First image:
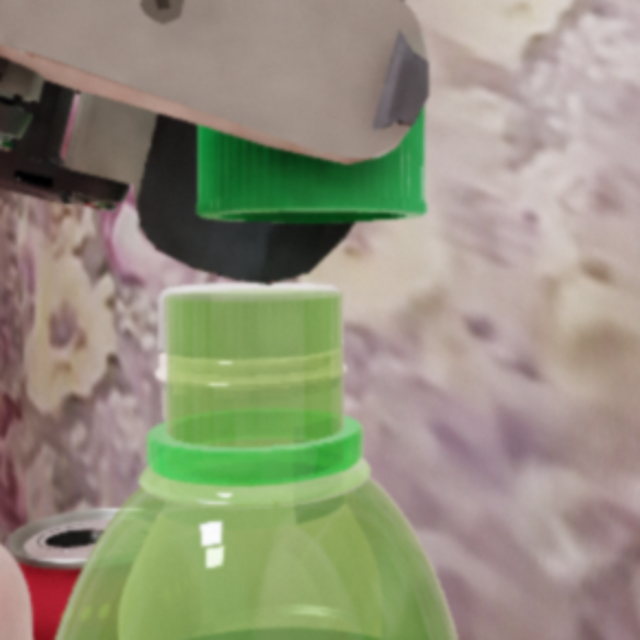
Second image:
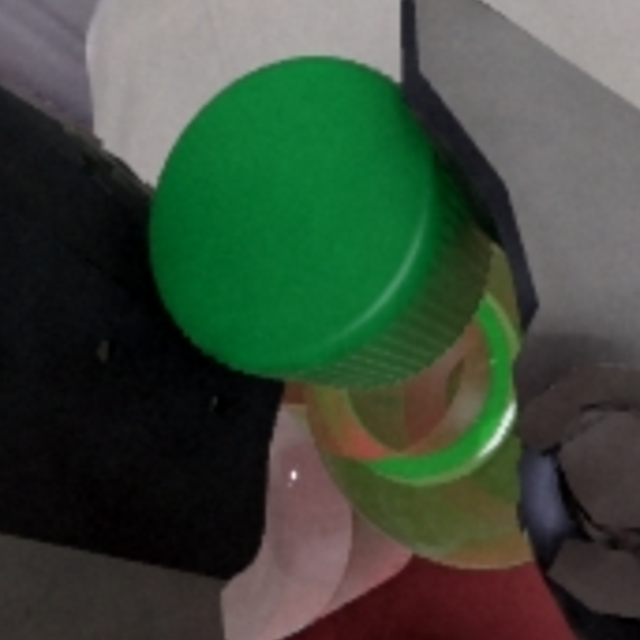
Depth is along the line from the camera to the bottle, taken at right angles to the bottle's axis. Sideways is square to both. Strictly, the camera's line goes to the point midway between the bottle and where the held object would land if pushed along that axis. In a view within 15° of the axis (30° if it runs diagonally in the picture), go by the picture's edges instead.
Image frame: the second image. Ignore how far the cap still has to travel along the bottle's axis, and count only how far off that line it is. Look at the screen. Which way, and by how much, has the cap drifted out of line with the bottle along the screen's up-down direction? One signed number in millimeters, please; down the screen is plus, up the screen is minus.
-10.1 mm

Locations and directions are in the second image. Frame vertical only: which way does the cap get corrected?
Toward the bottom

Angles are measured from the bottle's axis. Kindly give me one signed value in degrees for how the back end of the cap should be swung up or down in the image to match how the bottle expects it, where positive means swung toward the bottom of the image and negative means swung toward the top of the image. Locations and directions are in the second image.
-2°

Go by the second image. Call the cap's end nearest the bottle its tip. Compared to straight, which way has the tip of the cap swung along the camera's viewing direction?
Toward the camera

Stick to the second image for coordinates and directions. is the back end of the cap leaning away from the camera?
yes

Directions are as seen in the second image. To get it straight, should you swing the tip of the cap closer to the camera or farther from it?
farther
